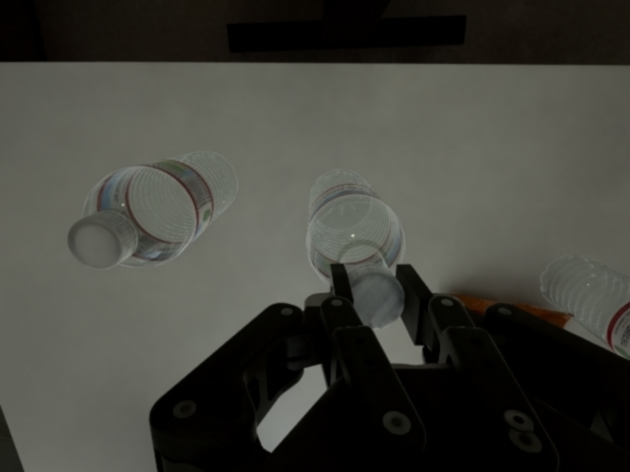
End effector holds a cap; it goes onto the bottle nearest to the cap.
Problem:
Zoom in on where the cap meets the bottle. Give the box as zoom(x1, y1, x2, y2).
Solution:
zoom(300, 210, 430, 340)
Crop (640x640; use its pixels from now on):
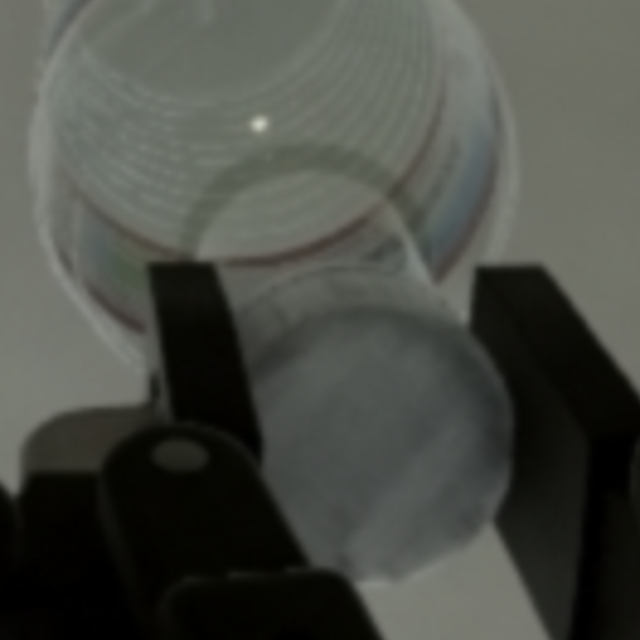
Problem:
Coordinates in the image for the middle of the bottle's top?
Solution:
(304, 270)
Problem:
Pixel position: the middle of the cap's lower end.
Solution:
(341, 398)
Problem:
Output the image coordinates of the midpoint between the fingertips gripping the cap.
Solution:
(335, 347)
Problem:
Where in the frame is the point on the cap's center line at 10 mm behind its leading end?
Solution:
(360, 433)
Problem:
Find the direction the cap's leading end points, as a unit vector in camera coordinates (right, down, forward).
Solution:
[-0.02, -0.17, 0.99]
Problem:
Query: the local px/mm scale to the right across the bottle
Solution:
8.9
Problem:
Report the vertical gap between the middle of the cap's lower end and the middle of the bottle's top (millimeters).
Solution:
24.8
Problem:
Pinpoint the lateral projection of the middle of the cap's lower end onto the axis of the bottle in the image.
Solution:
(336, 369)
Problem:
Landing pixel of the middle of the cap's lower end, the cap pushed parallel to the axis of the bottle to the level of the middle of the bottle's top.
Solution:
(308, 296)
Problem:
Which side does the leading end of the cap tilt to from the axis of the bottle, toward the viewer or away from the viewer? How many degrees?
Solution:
8° away
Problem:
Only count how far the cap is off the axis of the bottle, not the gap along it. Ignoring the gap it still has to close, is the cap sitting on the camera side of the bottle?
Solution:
No
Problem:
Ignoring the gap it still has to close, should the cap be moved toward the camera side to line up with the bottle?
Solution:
Yes
